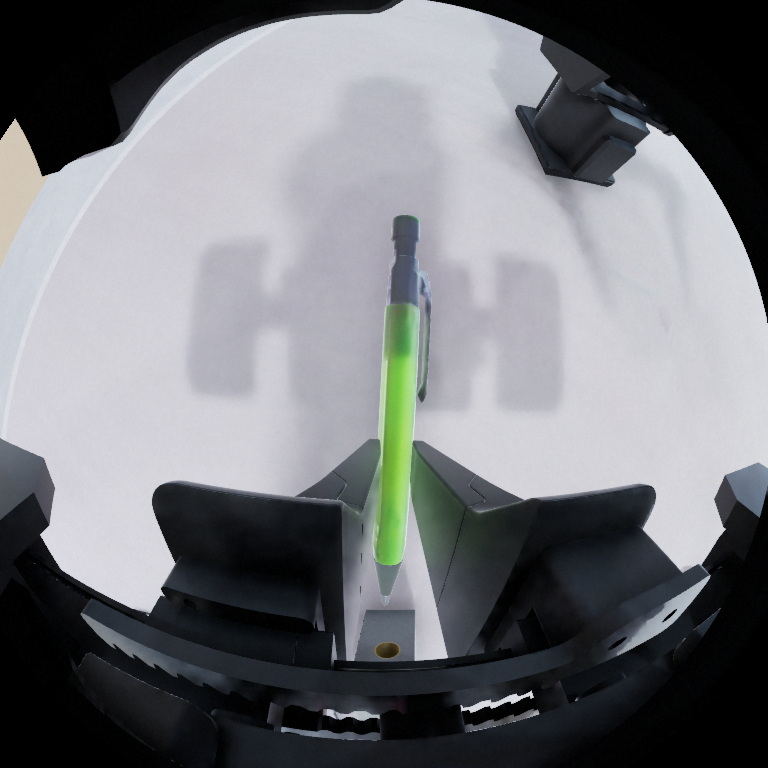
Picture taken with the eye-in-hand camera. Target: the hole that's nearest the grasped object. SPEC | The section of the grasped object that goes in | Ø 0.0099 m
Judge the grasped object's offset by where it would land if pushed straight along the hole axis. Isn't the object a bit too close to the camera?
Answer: No
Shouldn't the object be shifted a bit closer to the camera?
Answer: Yes
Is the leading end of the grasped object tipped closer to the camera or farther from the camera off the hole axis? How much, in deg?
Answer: 2° farther
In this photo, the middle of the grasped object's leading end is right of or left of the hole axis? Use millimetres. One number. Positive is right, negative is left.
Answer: 0.6
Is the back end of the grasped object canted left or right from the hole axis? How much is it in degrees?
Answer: 6° right
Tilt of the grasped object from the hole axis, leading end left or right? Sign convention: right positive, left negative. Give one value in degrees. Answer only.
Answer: -6
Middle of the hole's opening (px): (387, 650)
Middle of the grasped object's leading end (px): (384, 606)
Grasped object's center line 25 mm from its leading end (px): (388, 560)
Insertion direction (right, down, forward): [0.06, 1.00, -0.03]
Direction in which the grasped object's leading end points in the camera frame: [-0.05, 1.00, 0.01]
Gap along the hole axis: 26.6 mm
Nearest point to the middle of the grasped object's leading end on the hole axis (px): (383, 610)
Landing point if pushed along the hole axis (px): (388, 646)
